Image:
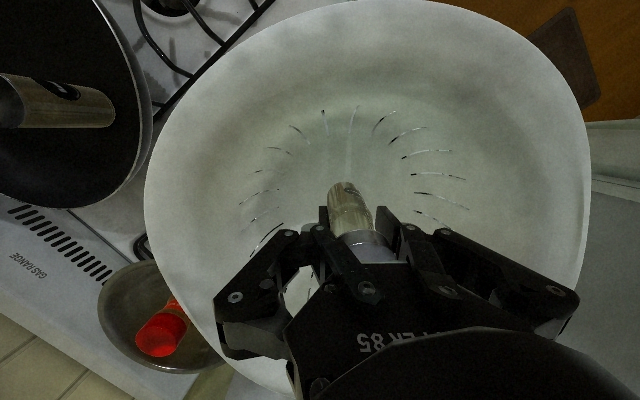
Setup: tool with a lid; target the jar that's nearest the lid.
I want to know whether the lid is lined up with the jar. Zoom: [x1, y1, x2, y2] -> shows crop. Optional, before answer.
[300, 190, 410, 300]
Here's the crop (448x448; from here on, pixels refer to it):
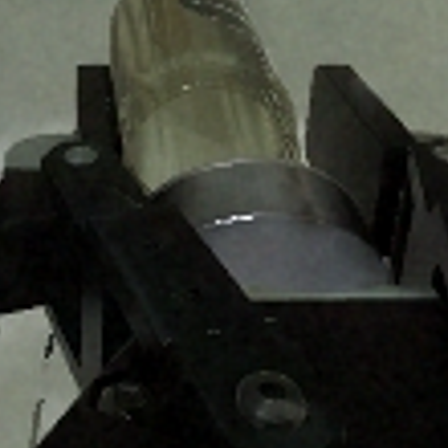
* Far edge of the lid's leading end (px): (257, 337)
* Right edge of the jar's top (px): (301, 146)
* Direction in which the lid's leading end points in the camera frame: [-0.04, -0.52, 0.86]
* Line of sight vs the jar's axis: 29.1°
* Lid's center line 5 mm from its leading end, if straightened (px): (242, 272)
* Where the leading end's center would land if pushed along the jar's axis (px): (215, 164)

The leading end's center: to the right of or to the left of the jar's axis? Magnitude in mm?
1.2 mm right

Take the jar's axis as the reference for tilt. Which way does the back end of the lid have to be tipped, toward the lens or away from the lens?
Toward the lens

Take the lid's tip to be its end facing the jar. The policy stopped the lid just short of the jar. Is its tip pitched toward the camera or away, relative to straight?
Its tip is pitched toward the camera.

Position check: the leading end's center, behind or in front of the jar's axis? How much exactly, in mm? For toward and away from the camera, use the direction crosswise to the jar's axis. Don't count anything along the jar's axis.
0.2 mm in front
